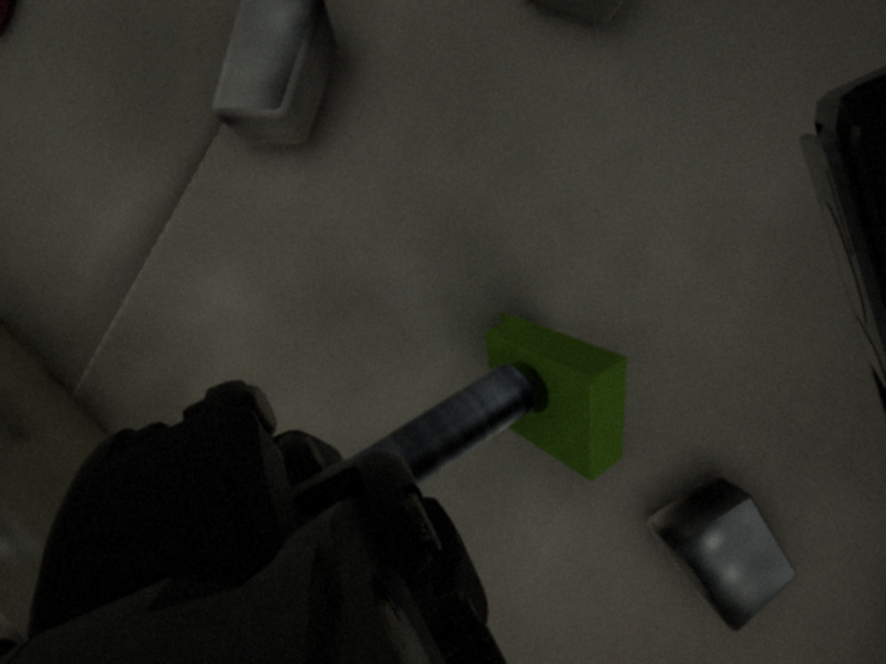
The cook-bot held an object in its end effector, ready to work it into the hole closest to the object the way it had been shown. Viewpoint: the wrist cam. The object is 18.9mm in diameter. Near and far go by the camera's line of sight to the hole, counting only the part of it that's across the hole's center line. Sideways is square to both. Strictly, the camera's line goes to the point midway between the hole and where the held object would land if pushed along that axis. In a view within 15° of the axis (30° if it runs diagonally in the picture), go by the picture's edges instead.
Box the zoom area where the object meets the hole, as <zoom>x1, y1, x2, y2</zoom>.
<zoom>370, 260, 580, 470</zoom>
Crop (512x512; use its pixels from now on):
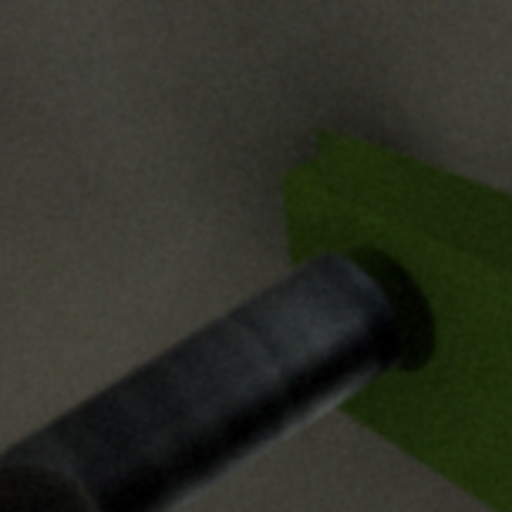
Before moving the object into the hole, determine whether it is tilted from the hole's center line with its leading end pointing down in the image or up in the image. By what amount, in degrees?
3 degrees up
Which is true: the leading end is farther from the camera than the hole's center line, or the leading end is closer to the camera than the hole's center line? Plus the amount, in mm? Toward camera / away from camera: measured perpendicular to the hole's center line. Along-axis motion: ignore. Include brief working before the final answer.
Leading end at [367, 302], hole at [384, 308]
Gap along the axis ≈ 3.5 mm
Pushed straight in, it lands at [385, 292]
Its miss has a component of 9.0 px closer to the camera
Scale that way ≈ 3.98 px/mm
Offset = 9.0 / 3.98 = 2.3 mm
Answer: 2.3 mm closer
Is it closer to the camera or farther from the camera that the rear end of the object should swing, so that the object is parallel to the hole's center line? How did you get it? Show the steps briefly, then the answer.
Leading end at [367, 302]
30 mm back along its center line: [193, 413]
If it were straight, that would be at [199, 397]
The difference has a component of 16.5 px farther from the camera
At about 3.08 px/mm, that's 16.5 / 3.08 = 5.4 mm
Its rear end leans asin(5.4 / 30) = 10° that way, so its leading end points closer to the camera
Answer: Closer
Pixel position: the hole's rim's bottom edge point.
[420, 369]
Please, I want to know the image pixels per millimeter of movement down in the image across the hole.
7.0
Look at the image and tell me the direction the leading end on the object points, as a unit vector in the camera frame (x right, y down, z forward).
[0.83, -0.46, 0.32]
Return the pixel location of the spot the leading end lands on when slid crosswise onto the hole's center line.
[366, 319]
